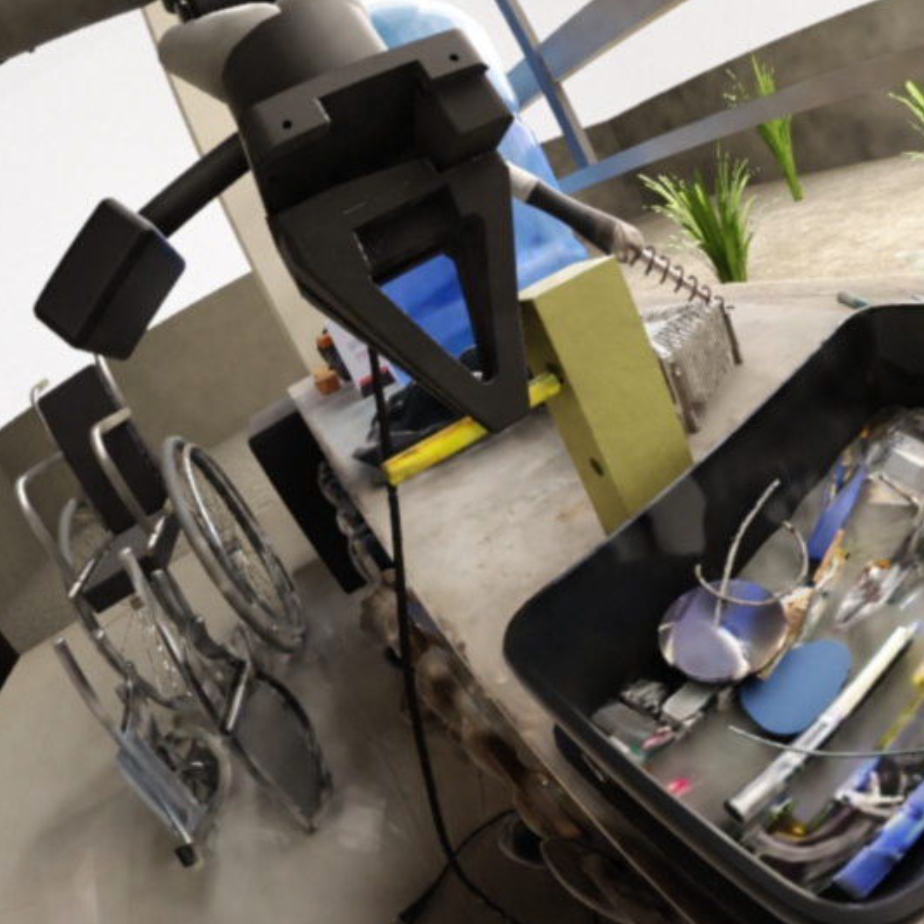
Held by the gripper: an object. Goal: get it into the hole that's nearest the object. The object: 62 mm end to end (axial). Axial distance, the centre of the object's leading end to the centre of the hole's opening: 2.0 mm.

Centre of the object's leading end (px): (554, 380)
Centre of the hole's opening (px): (555, 373)
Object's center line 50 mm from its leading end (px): (418, 457)
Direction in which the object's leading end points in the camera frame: [0.85, -0.47, 0.25]
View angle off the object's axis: 69°
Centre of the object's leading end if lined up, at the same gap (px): (550, 376)
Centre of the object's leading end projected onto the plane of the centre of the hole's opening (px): (559, 377)
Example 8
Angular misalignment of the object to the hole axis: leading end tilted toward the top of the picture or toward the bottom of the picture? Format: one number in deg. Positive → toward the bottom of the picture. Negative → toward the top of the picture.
1
